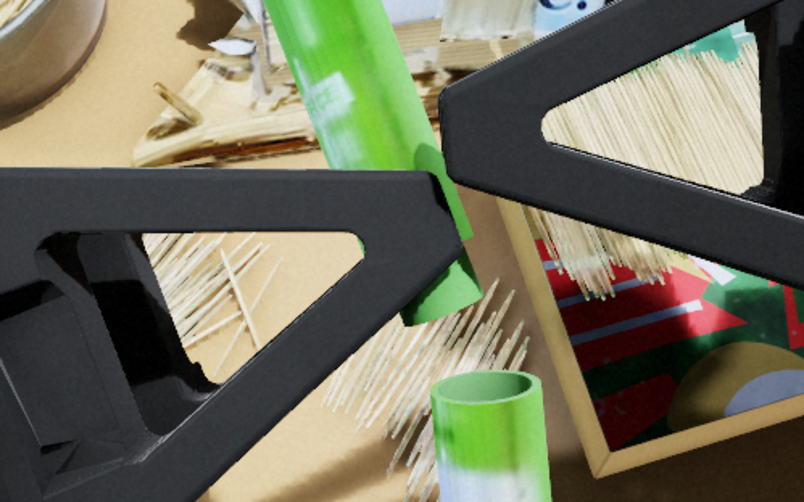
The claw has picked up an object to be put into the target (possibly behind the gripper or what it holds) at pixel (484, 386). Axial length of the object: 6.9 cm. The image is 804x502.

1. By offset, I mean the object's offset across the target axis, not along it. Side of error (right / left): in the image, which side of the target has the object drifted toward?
Left
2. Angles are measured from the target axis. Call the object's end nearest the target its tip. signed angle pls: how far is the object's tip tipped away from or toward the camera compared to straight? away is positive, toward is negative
-5°
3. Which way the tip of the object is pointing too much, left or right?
It points too much to the right.
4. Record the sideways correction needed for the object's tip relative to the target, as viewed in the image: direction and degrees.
Left, 16°
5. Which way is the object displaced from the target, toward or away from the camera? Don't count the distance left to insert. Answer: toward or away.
away
